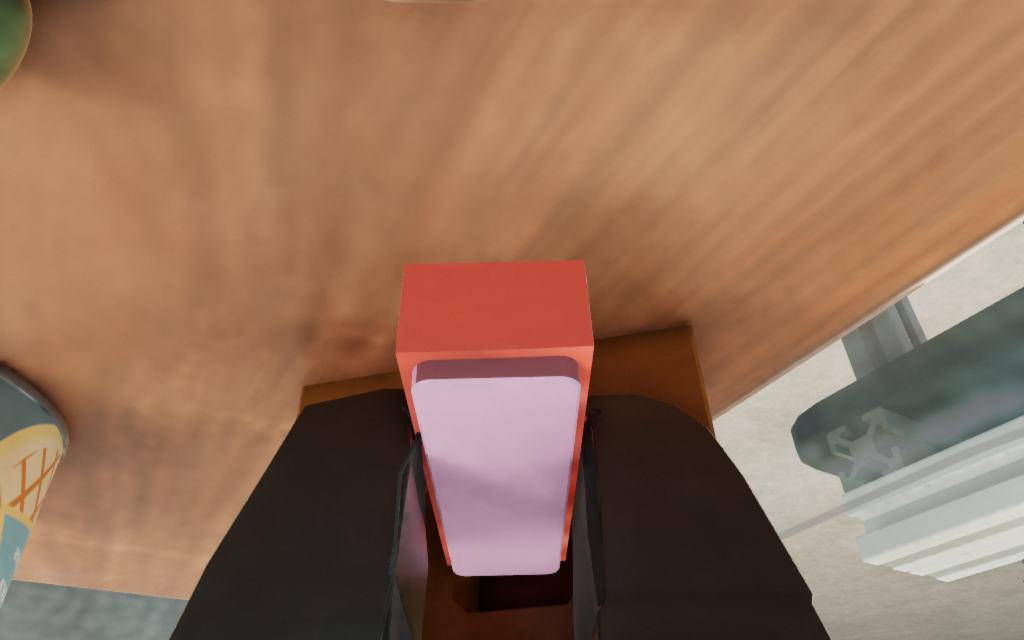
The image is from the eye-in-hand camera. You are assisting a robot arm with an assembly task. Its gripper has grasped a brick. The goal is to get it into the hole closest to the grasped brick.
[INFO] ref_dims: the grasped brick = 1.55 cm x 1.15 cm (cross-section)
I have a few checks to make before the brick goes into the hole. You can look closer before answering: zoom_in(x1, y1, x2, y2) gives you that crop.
zoom_in(220, 170, 690, 640)
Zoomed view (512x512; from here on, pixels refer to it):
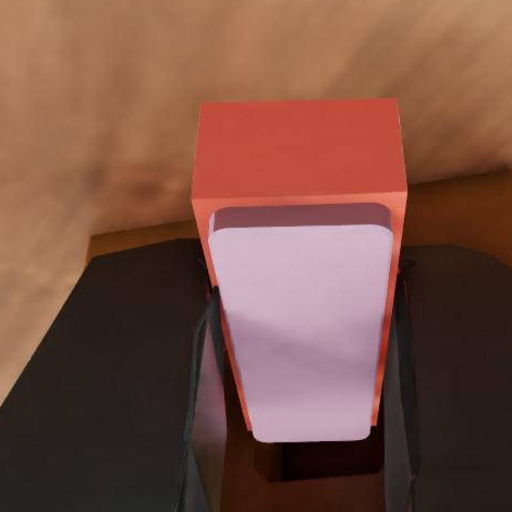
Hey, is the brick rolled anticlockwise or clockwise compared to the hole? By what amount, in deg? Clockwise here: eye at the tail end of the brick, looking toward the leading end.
0°
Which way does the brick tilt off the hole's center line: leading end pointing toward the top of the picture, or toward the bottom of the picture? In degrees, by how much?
Down, 1°
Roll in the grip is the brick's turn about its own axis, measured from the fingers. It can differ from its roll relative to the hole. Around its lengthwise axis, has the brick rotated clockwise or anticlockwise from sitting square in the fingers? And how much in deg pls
Anticlockwise, 1°
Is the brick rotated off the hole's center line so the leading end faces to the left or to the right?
Left
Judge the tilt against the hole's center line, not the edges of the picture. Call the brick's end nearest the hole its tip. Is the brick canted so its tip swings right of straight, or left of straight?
Left
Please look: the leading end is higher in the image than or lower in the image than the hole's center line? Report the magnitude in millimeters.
Higher, 2.2 mm
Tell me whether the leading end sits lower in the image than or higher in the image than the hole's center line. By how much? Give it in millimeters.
Higher, 2.2 mm
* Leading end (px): (311, 398)
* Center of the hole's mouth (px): (319, 424)
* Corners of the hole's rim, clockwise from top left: (255, 381), (382, 367), (389, 472), (252, 484)
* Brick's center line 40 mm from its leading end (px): (302, 214)
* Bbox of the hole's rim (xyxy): [252, 367, 389, 484]
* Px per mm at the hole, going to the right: 7.8
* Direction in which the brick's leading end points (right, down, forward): [0.01, 0.62, 0.79]
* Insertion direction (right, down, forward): [0.25, 0.59, 0.77]
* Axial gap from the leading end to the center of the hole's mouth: 3.1 mm
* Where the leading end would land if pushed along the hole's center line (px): (317, 406)
